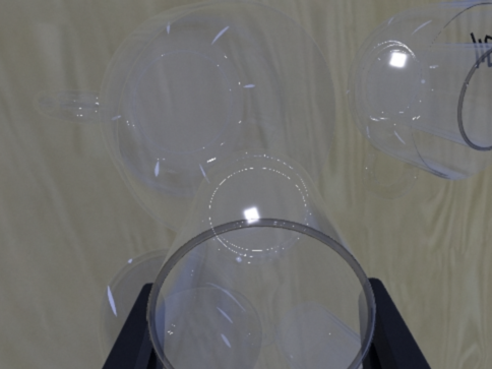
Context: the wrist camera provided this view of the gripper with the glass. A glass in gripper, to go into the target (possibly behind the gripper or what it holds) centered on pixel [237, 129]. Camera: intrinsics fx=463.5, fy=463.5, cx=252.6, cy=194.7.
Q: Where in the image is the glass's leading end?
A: (257,205)
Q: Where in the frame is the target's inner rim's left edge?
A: (118,142)
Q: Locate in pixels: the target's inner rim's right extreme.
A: (333,118)
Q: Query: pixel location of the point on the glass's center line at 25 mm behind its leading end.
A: (258,232)
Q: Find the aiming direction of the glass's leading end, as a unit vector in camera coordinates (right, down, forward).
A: [0.00, -0.34, 0.94]
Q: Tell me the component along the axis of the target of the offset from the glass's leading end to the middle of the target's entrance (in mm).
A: 21.7
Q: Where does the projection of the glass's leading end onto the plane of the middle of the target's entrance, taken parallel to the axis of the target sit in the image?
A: (234,188)
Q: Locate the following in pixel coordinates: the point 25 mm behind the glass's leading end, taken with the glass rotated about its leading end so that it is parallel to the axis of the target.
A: (289,230)
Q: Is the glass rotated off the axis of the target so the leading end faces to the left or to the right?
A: right
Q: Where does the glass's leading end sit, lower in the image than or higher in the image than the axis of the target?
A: lower
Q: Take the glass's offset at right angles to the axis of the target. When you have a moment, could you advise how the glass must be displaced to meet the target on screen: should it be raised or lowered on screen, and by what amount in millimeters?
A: Raised, 25.9 mm
